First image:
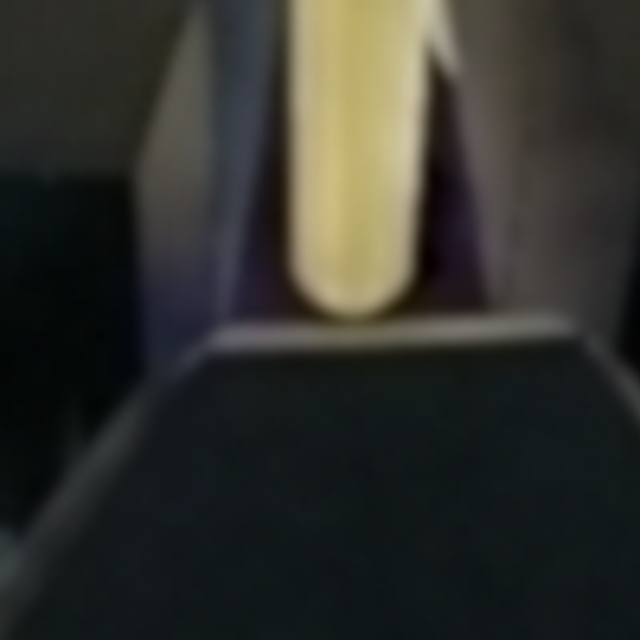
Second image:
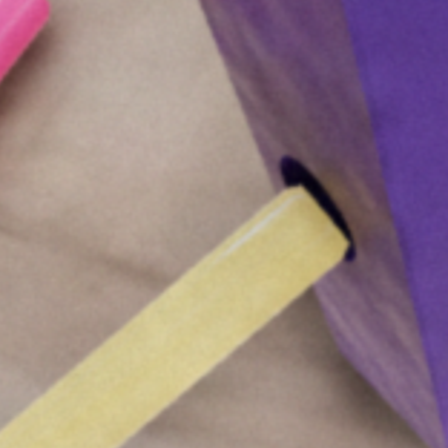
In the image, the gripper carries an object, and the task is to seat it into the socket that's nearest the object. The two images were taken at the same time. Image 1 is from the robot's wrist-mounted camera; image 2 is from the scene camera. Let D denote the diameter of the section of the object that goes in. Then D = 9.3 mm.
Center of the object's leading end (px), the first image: (352, 275)
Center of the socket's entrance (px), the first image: (385, 217)
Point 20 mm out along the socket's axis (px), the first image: (397, 118)
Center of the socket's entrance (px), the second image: (316, 209)
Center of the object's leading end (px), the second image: (325, 214)
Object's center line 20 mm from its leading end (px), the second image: (178, 338)
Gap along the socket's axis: 1 mm
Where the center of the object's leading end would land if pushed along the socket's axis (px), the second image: (336, 206)
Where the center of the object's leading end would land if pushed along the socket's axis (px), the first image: (351, 281)

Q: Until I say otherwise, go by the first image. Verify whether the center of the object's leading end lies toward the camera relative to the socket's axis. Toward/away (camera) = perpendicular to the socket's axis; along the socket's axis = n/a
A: Yes

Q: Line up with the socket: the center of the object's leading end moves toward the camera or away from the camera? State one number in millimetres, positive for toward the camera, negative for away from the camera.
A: -6

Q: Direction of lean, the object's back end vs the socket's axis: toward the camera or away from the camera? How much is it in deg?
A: 15° away

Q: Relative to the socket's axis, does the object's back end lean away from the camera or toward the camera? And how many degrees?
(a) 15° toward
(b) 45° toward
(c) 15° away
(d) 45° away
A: c

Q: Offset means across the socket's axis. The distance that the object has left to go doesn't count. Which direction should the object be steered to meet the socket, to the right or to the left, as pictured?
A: It should be steered to the right.

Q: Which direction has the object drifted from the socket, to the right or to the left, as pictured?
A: It has drifted to the left.

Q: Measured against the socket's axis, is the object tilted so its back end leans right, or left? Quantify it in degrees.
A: 3° left

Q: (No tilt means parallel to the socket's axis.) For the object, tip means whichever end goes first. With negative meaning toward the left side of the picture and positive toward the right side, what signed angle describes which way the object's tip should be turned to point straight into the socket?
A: -3°
